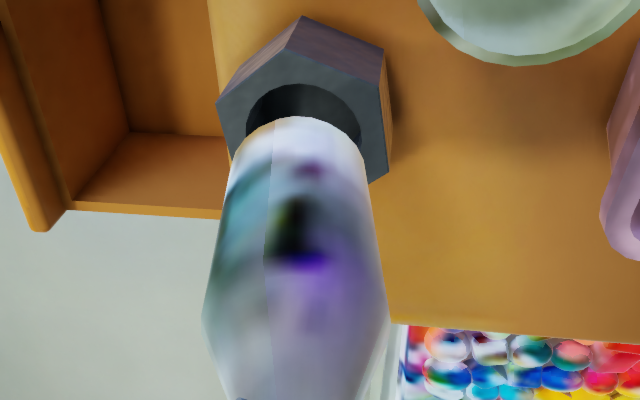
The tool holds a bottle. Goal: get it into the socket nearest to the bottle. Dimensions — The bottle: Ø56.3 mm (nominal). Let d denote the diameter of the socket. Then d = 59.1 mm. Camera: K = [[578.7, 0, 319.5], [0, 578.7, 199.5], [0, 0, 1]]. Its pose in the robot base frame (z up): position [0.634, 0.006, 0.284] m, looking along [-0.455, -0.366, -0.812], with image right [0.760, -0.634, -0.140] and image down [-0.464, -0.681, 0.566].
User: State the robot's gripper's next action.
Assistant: Tilt the bottle's rear end 8.8° to the left and 3.3° away from the viewer, pivoting on its leading end. Move the bottle 2 mm to the left and 11 mm away from the viewer. Then slide it straight in.
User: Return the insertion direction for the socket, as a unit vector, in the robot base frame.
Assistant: [0.00, 0.00, -1.00]
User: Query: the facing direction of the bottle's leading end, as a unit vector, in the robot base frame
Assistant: [-0.13, 0.10, -0.99]
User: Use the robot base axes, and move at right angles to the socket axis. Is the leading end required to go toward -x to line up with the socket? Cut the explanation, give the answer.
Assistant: yes
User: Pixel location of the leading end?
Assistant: [298, 169]
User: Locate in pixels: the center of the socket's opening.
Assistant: [303, 138]
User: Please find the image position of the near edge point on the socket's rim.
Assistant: [320, 87]
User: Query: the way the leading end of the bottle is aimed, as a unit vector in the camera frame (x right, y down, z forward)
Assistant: [-0.02, -0.56, 0.83]
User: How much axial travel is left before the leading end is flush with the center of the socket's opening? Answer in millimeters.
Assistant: 45 mm
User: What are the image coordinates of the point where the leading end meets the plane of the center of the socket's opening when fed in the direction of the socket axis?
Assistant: [314, 121]
